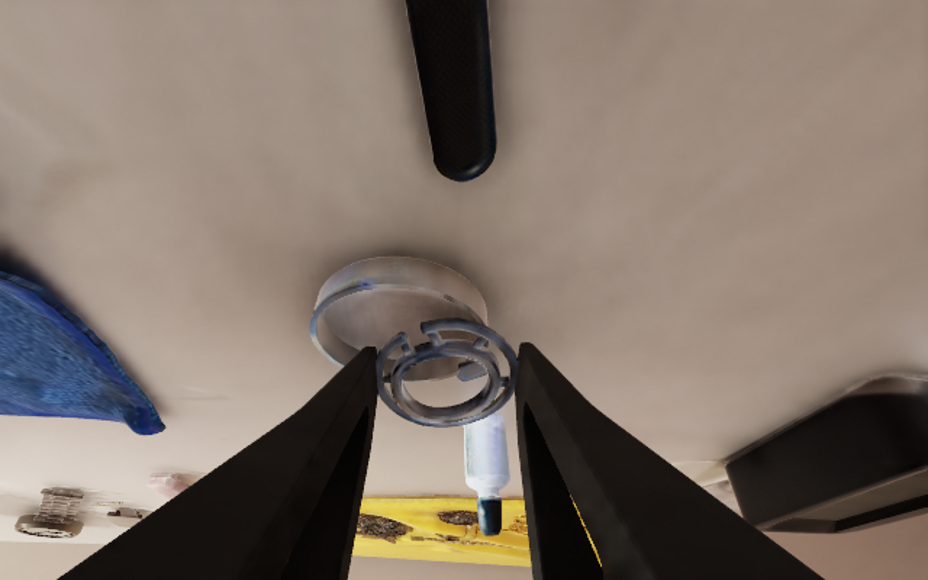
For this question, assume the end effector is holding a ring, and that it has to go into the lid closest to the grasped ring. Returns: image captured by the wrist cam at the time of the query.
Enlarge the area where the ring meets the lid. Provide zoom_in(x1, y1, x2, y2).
zoom_in(270, 190, 660, 580)
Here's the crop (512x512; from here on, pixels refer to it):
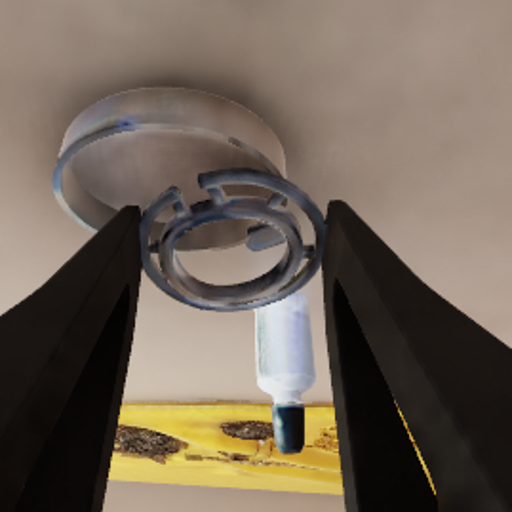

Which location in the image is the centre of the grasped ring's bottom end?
(229, 241)

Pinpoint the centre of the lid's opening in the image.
(172, 198)

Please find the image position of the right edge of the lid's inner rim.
(279, 205)

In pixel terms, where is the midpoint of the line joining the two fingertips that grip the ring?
(233, 225)

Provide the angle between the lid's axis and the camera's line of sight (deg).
57 degrees

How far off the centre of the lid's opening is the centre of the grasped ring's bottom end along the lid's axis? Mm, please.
7.2 mm

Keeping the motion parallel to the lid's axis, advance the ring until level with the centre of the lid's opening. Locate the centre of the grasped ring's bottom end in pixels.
(230, 210)

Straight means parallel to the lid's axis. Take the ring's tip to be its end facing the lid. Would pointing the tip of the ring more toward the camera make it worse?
No

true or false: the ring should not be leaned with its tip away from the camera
true

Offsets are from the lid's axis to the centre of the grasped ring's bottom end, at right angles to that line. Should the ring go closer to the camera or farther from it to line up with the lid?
Closer

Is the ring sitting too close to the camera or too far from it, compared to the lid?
Too far

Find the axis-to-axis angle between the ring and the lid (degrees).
15 degrees
